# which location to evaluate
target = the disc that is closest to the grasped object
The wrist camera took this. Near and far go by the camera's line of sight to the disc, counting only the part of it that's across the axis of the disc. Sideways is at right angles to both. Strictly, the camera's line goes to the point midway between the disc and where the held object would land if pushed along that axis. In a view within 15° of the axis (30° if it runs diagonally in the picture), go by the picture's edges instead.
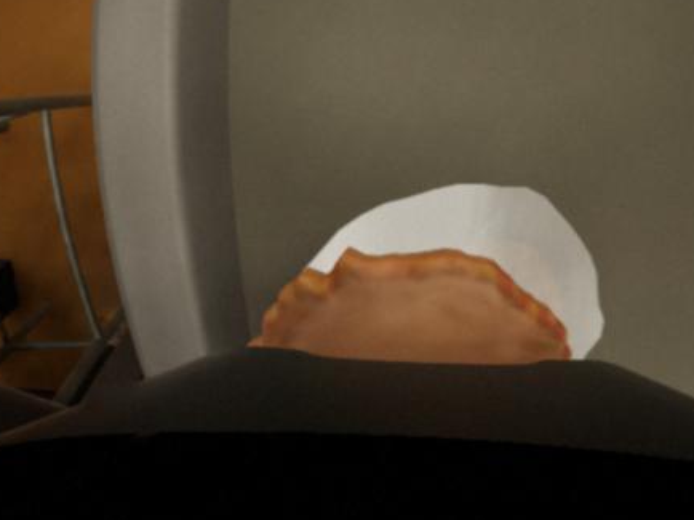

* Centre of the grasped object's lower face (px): (410,370)
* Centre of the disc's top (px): (459,352)
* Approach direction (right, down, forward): [-0.21, -0.36, 0.91]
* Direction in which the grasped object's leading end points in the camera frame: [0.03, -0.61, 0.79]
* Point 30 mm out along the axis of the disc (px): (486,400)
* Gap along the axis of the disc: 31 mm
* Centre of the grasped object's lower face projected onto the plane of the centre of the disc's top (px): (392,319)
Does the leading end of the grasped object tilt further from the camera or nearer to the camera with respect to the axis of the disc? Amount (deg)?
Nearer, 10.5°
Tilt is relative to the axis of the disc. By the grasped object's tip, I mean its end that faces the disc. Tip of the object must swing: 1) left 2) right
1
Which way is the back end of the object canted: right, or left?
It's canted left.
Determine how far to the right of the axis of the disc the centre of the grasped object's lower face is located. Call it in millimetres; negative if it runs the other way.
-17
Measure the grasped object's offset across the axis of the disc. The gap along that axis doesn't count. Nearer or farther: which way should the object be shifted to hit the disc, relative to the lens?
Farther
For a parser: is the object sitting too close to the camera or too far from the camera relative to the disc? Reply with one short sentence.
It is too close to the camera.
